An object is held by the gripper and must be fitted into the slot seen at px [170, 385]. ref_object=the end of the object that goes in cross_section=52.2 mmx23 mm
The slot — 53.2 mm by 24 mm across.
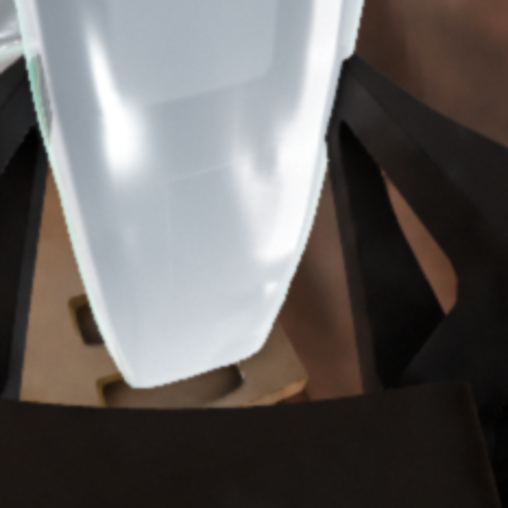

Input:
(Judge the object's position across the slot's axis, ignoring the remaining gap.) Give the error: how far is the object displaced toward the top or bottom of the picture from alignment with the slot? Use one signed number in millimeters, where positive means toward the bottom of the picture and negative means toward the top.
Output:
-11.6 mm
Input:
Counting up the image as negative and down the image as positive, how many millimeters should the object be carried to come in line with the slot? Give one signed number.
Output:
+11.6 mm
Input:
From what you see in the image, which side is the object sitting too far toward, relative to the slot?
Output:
The right
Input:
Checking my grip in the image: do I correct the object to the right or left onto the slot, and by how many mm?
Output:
Left, 8.5 mm
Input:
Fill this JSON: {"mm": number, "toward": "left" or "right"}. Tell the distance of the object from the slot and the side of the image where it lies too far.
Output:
{"mm": 8.5, "toward": "right"}
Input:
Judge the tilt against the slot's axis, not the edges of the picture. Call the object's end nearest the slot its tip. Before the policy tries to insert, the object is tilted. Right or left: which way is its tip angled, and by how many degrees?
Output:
Left, 4 degrees
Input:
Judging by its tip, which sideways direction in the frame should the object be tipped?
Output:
Right
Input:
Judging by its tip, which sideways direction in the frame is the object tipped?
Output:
Left
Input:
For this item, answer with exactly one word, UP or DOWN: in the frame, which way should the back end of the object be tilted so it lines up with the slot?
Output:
DOWN
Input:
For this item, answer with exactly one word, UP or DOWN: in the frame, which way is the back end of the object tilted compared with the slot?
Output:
UP
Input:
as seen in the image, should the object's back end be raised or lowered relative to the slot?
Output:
it should be lowered.
